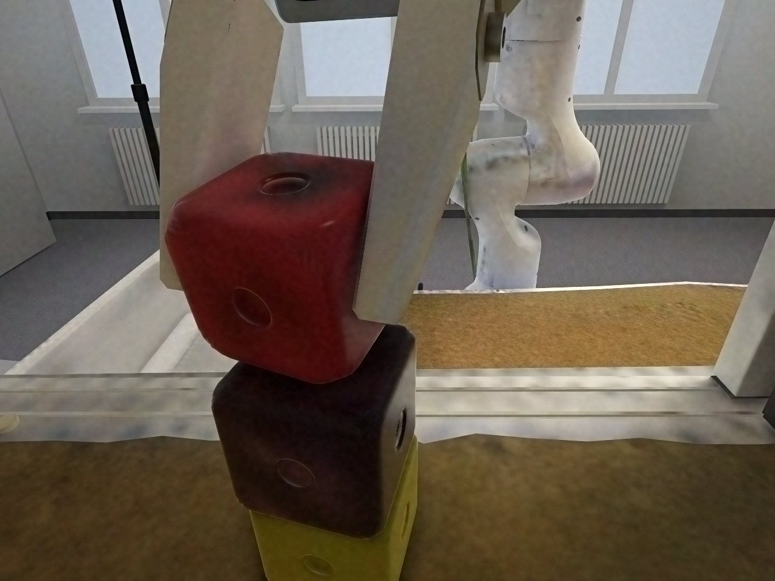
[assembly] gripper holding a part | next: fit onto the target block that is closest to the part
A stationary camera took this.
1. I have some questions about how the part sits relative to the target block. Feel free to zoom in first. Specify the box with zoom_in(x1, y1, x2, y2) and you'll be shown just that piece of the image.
zoom_in(70, 80, 450, 460)
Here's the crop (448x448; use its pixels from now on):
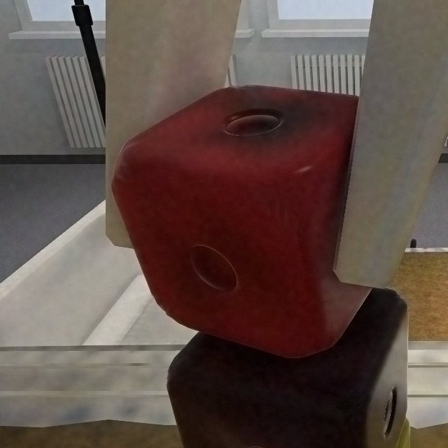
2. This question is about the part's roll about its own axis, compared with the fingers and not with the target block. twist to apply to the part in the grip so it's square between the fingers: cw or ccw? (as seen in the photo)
ccw
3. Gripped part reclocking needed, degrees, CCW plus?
+6°
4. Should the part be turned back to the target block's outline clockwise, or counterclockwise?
counterclockwise
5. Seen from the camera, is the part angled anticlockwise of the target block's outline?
No
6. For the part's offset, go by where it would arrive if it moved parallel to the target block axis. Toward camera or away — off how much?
5 mm away from the camera.
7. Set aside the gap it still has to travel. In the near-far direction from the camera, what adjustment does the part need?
Move it nearer the camera.
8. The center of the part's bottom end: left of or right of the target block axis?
Left
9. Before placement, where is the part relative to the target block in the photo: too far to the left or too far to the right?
It's too far to the left.
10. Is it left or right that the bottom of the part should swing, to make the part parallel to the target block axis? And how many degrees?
4° left
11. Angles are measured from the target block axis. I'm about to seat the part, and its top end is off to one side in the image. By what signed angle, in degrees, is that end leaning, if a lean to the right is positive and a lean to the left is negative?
-4°
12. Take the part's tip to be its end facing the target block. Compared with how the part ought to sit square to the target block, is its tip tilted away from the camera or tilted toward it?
Away from the camera
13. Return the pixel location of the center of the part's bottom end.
(285, 288)
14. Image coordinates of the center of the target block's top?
(296, 322)
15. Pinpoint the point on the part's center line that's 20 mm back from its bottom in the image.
(267, 195)
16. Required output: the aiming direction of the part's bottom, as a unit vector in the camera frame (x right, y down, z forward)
[0.05, 0.81, 0.59]
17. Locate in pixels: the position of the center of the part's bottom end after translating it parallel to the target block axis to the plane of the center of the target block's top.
(287, 306)
